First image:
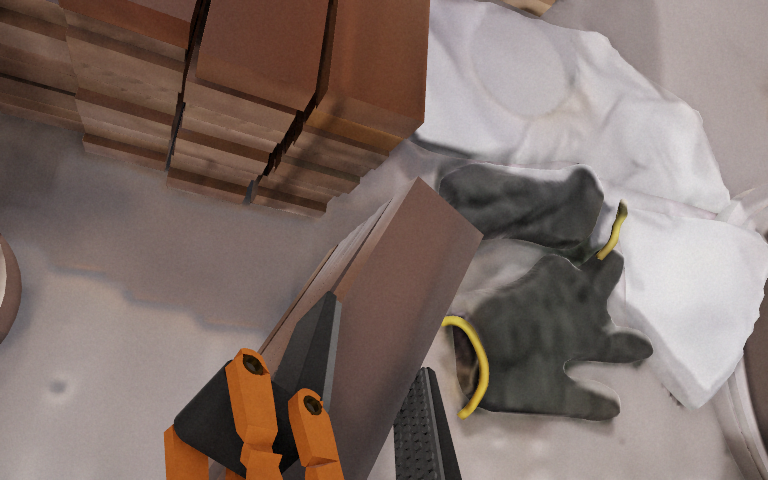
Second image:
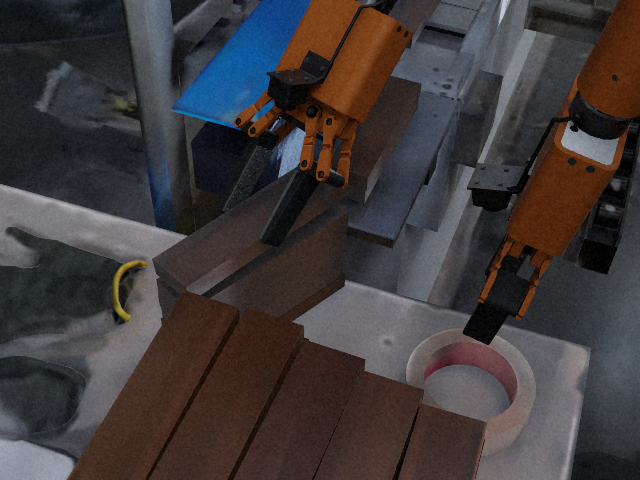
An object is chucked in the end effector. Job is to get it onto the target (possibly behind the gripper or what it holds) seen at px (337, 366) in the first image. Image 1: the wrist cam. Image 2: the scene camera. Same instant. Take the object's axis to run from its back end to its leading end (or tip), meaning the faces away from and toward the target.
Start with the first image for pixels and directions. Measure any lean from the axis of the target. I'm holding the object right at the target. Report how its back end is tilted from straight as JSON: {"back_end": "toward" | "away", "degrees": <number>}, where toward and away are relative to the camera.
{"back_end": "away", "degrees": 5}
